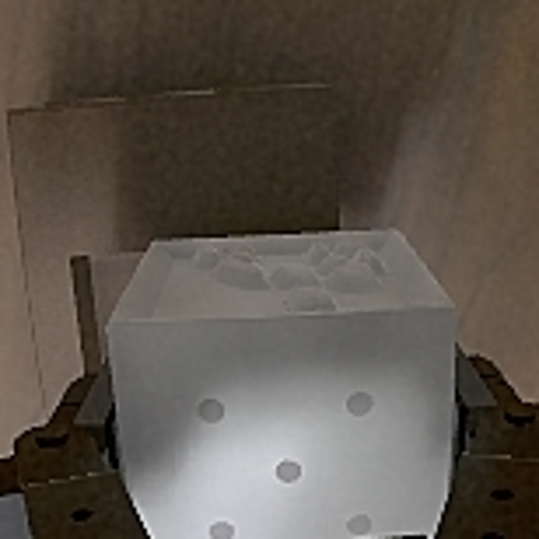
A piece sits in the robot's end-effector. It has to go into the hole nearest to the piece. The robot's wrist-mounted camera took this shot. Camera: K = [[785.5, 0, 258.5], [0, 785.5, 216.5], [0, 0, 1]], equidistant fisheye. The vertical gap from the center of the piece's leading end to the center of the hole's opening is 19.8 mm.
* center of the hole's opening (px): (188, 356)
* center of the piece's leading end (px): (280, 351)
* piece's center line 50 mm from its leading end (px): (287, 464)
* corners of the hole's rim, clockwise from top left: (69, 256), (292, 243), (302, 446), (96, 455)
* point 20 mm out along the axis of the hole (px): (181, 387)
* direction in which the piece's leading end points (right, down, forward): [0.00, -0.21, 0.98]
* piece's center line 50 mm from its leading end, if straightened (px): (289, 458)
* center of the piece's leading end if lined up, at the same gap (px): (181, 387)
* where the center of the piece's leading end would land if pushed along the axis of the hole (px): (278, 322)
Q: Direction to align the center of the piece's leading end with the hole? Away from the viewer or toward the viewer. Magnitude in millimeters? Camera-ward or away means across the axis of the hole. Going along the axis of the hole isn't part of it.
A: away, 11 mm
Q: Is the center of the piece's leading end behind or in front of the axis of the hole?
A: in front
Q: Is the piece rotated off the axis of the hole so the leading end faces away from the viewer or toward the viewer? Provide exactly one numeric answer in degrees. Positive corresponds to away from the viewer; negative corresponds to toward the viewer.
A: -1.4
